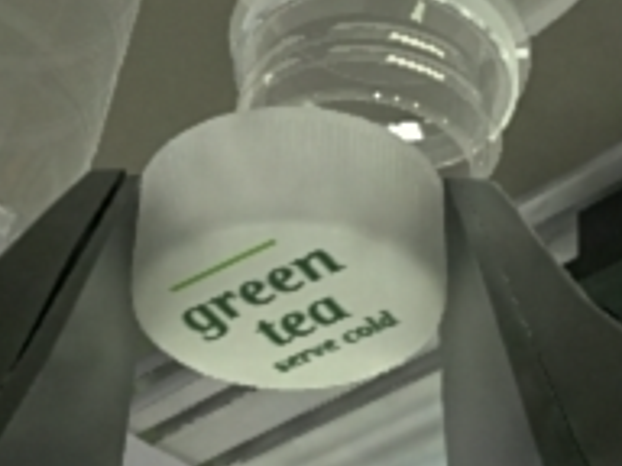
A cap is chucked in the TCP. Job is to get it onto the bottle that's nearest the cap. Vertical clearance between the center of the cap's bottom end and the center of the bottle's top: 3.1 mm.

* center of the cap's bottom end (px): [292, 205]
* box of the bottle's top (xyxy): [240, 91, 486, 250]
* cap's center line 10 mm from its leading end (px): [289, 290]
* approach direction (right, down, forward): [0.11, -0.70, 0.70]
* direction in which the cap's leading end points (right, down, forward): [0.00, -0.72, 0.70]
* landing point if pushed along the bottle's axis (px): [296, 181]
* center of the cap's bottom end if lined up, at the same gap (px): [358, 199]
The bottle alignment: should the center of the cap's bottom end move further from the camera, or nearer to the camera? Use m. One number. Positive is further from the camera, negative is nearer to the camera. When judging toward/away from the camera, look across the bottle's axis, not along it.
-0.0027
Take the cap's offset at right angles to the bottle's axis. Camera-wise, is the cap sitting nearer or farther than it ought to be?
farther
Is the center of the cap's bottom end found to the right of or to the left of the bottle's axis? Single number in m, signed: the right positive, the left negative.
-0.0064
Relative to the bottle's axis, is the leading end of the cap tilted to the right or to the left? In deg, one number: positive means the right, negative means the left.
-7
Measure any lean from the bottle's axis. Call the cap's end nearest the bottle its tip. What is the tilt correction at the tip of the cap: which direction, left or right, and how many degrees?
Right, 7°
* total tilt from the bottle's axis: 7°
